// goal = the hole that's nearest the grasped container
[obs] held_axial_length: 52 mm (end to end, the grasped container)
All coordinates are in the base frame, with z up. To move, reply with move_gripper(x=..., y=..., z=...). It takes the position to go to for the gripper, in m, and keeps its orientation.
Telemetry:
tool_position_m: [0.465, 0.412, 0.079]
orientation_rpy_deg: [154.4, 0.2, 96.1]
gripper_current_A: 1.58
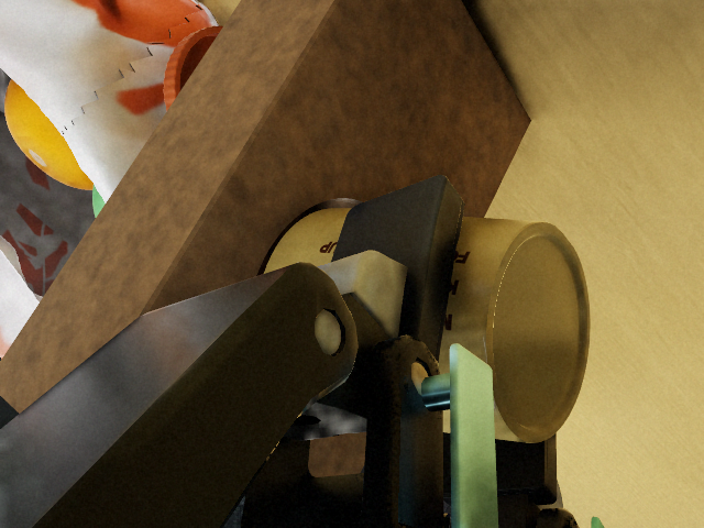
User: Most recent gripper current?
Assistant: 1.58 A

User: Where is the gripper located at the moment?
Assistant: [0.465, 0.412, 0.079]
